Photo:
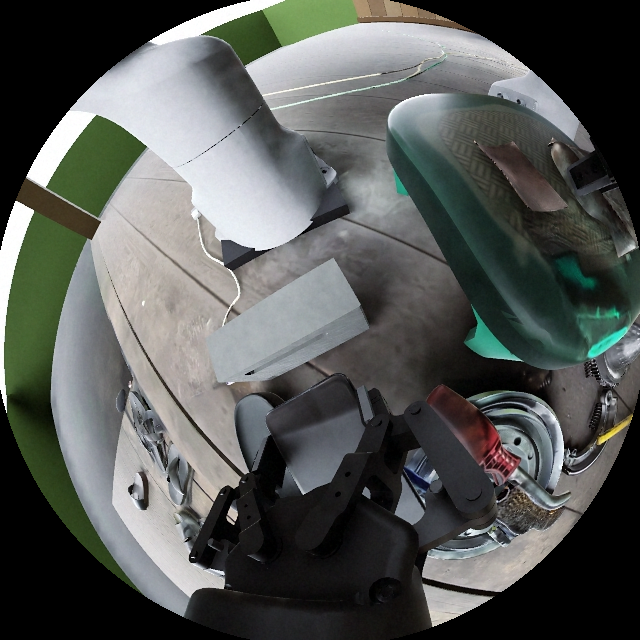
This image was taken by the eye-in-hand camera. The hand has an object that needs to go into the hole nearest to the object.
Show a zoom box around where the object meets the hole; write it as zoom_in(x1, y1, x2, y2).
zoom_in(140, 310, 390, 560)
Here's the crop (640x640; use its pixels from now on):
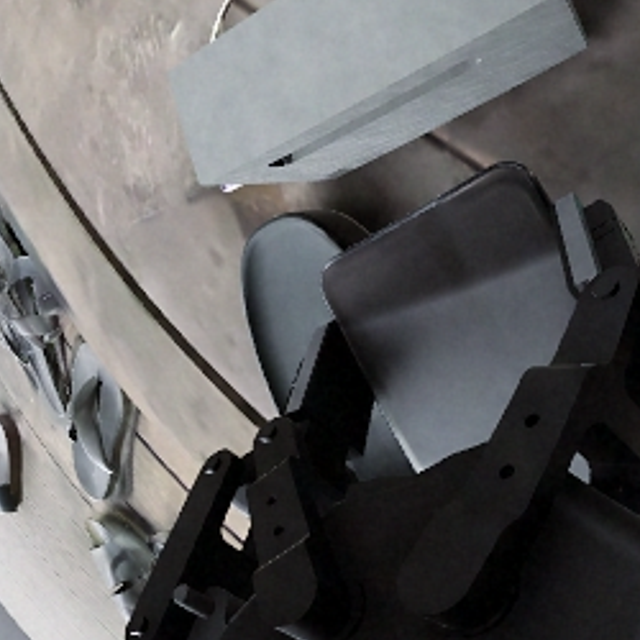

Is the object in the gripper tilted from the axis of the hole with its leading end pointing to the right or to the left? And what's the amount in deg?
left, 3°

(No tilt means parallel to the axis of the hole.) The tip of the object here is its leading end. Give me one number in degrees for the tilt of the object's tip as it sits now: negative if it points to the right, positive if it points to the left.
+3°
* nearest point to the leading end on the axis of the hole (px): x=411, y=215
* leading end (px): x=409, y=214

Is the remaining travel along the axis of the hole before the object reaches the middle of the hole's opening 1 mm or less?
no
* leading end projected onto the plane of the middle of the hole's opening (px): x=365, y=112

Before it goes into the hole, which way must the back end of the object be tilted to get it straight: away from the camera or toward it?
The back end must be tilted 7° away from the camera.

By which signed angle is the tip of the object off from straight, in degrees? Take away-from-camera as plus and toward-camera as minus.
+7°
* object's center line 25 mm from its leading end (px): x=452, y=294

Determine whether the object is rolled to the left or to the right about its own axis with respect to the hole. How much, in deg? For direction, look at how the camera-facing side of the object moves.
0°

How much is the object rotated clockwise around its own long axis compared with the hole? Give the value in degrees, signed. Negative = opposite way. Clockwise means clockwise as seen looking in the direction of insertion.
0

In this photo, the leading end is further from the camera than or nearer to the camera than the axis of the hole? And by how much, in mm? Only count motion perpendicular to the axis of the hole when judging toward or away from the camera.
Can't tell exactly from this view: somewhere between 16.0 mm nearer and 2.0 mm nearer. I'd look again from closer, or from another side.
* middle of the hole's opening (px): x=368, y=117
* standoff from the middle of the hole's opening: 31.7 mm
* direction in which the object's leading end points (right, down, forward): [-0.47, -0.78, 0.41]
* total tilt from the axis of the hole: 7°
